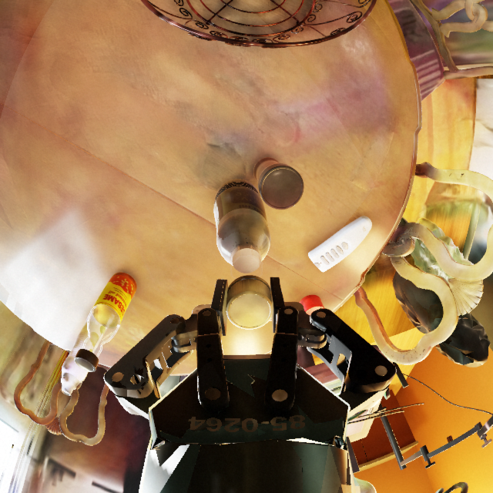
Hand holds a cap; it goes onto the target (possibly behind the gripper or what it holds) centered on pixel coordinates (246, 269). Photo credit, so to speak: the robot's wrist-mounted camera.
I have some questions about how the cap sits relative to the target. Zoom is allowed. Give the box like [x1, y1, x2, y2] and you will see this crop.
[200, 220, 300, 320]
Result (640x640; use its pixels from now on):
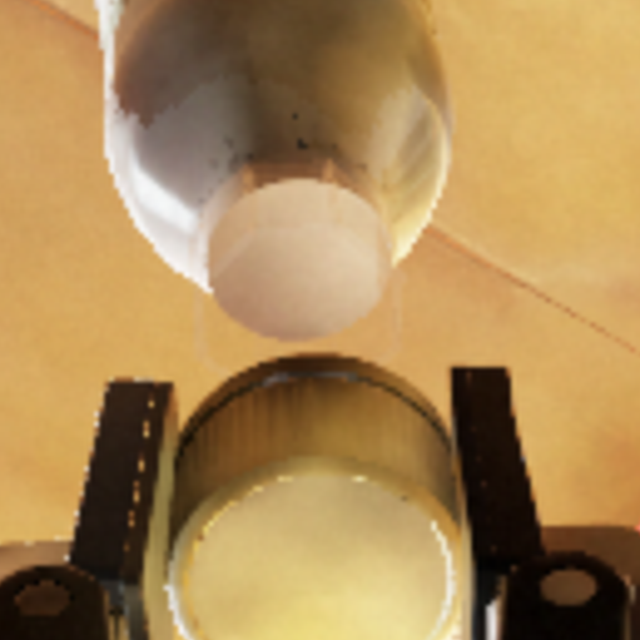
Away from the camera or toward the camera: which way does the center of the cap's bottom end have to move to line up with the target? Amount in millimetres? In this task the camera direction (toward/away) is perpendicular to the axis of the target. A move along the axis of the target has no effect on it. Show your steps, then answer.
Leading end at (314, 482), target at (298, 318)
Gap along the axis ≈ 23.4 mm
Pushed straight on, it lands at (300, 366)
Its miss has a component of 47.5 px away from the camera
Scale that way ≈ 6.6 px/mm
Offset = 47.5 / 6.6 = 7.2 mm
So: 7.2 mm toward
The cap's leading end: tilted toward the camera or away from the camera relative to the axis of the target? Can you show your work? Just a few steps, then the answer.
If it were straight, the cap would be seen about 39° from end-on
It's seen about 32° from end-on
Its tail end leans 39 - 32 = 7° toward the camera, so its leading end points away from the camera
So: Away
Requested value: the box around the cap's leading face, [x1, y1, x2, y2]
[170, 352, 457, 600]
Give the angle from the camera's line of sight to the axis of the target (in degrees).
33
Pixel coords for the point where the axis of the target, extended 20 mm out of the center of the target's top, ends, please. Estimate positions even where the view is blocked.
(310, 415)
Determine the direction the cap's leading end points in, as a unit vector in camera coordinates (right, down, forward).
[-0.01, -0.36, 0.93]
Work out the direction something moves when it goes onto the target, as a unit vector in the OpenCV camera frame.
[-0.07, -0.46, 0.88]
